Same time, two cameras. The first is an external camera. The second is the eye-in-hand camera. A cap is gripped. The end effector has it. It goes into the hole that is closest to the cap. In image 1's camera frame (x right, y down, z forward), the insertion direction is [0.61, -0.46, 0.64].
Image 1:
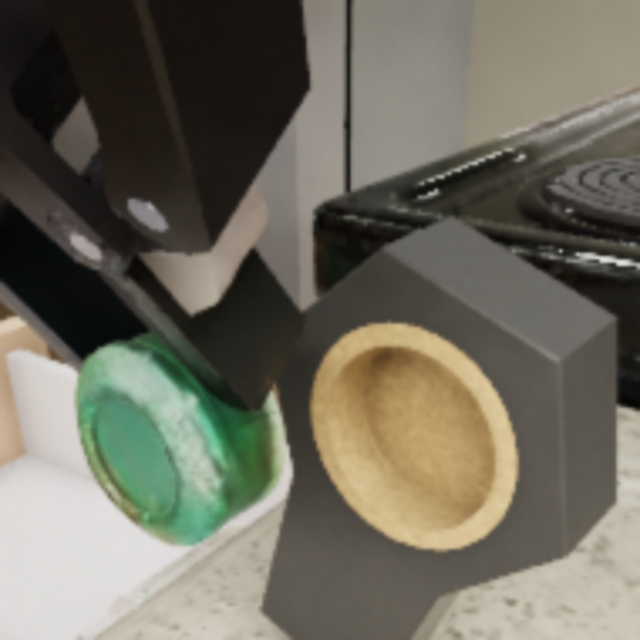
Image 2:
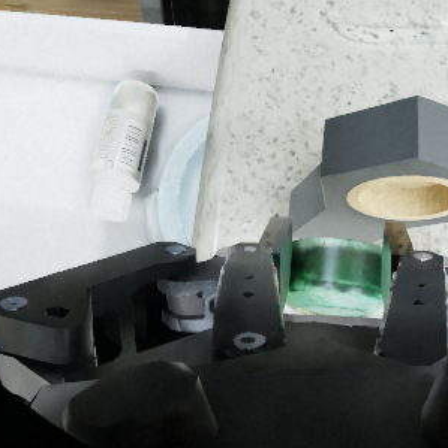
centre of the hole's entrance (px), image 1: (406, 442)
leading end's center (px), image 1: (214, 415)
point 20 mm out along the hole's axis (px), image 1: (350, 482)
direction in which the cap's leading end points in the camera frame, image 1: [0.63, -0.45, 0.64]
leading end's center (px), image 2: (337, 252)
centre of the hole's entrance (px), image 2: (409, 200)
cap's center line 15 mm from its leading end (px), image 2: (334, 292)
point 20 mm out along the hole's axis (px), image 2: (408, 247)
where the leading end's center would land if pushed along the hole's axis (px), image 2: (341, 185)
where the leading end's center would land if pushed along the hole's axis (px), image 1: (297, 370)
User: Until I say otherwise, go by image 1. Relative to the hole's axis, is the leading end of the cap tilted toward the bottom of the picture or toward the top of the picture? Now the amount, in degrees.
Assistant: down, 1 degree
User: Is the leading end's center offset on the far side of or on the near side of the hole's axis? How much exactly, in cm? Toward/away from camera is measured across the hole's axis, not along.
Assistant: far side, 1.65 cm
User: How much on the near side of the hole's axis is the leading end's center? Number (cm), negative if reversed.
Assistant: -1.65
